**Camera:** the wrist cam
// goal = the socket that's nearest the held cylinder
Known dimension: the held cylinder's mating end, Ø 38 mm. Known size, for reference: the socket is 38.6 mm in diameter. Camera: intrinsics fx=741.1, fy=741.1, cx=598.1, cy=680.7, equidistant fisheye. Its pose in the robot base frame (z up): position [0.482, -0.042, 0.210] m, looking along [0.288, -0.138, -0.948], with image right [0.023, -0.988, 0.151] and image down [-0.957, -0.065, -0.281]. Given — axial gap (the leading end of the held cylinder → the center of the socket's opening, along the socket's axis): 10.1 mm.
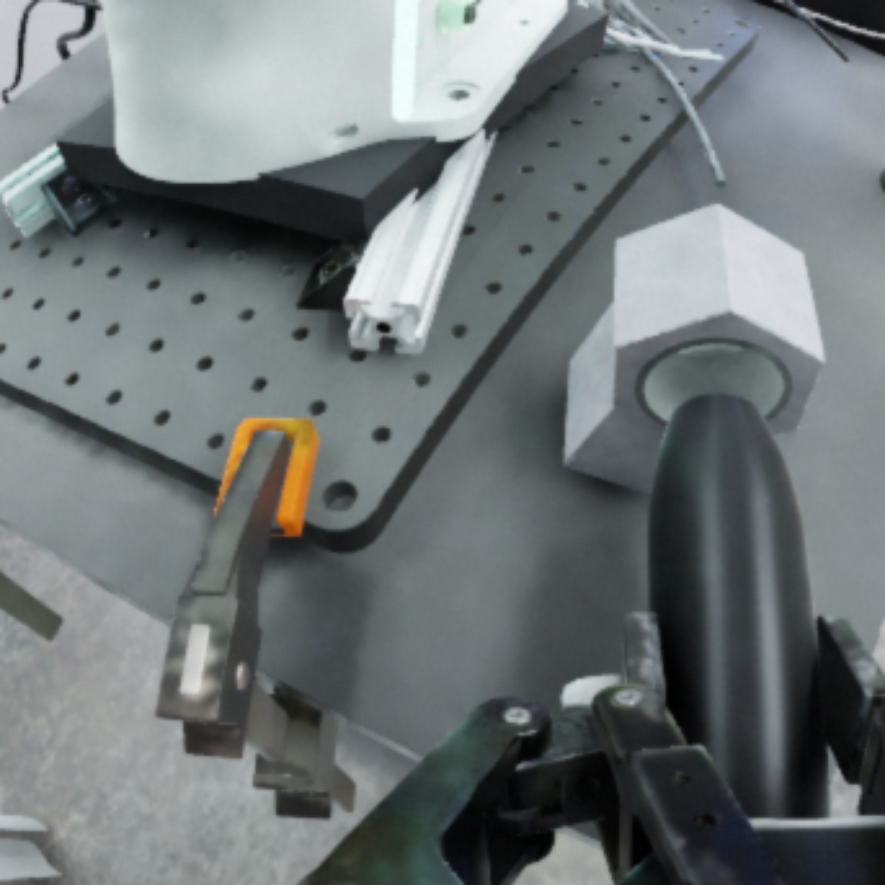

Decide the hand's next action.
It's lined up and straight, so push it straight in.
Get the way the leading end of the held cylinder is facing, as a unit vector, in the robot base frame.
[1.00, 0.02, -0.02]
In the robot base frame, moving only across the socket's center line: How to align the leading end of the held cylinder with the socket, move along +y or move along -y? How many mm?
-y, 0.3 mm
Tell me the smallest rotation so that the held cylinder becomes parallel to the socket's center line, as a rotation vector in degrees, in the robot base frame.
[0, -1, -1]
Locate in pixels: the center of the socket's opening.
(713, 390)
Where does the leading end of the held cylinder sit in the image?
(715, 418)
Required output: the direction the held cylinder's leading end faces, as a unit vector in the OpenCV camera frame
[0.00, -0.95, 0.31]
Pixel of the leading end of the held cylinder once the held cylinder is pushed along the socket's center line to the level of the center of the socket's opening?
(713, 389)
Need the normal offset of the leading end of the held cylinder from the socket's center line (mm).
0.4 mm
